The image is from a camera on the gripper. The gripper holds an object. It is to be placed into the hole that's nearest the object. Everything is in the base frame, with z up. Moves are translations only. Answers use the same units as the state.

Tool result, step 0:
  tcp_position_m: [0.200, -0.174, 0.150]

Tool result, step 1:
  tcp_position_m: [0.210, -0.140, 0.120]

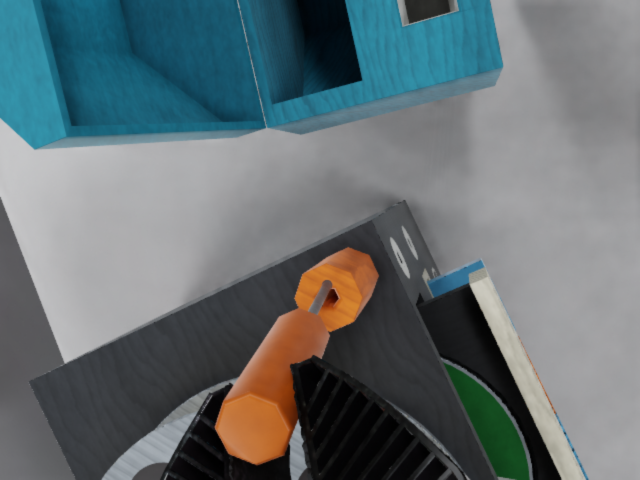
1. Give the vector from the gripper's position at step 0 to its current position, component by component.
[0.010, 0.034, -0.030]
